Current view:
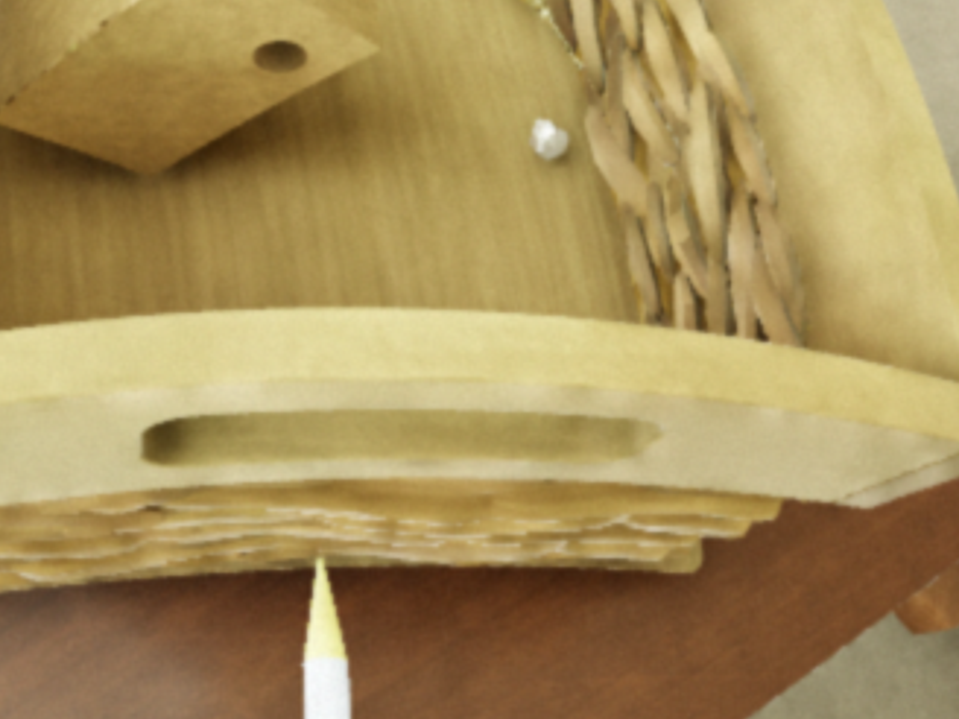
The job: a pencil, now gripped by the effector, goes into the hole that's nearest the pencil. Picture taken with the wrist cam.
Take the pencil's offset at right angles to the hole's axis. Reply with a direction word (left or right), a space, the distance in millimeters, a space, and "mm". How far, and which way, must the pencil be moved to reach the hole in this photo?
left 2 mm
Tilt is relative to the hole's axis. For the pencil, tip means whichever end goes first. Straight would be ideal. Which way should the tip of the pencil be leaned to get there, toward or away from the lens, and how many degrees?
Toward the lens, 7.0°
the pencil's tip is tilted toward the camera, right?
no
